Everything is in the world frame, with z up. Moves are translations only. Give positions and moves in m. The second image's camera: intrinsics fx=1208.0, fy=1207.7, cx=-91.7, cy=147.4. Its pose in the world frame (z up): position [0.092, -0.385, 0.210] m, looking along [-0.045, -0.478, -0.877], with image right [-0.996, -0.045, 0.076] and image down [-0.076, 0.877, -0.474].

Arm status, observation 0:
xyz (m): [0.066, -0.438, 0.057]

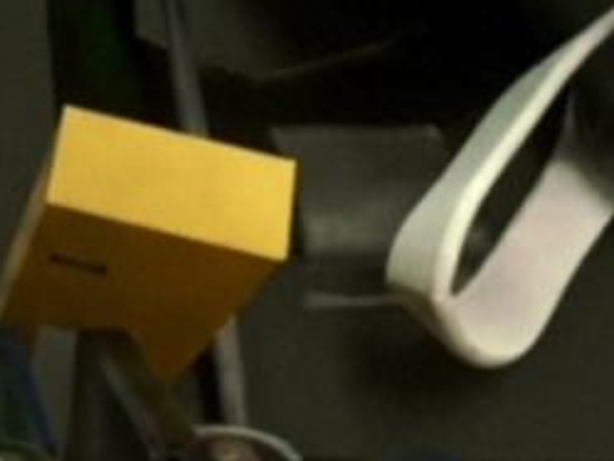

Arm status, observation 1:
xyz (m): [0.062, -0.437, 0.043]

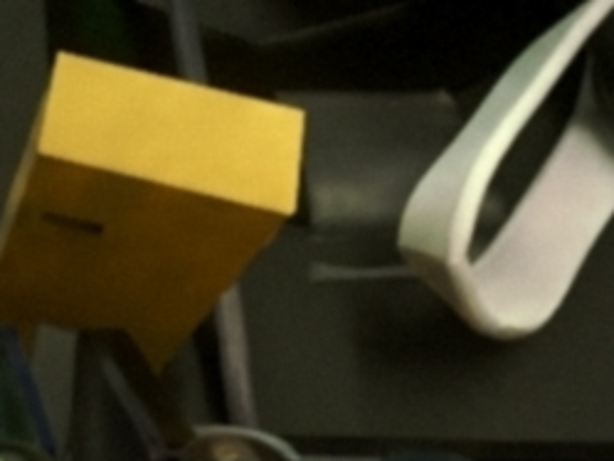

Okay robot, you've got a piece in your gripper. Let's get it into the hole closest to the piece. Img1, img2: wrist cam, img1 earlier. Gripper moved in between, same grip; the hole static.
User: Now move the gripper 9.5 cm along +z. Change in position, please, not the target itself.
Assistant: [0.000, 0.000, 0.095]

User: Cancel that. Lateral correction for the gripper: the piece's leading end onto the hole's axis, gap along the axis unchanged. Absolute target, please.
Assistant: [0.064, -0.437, 0.046]
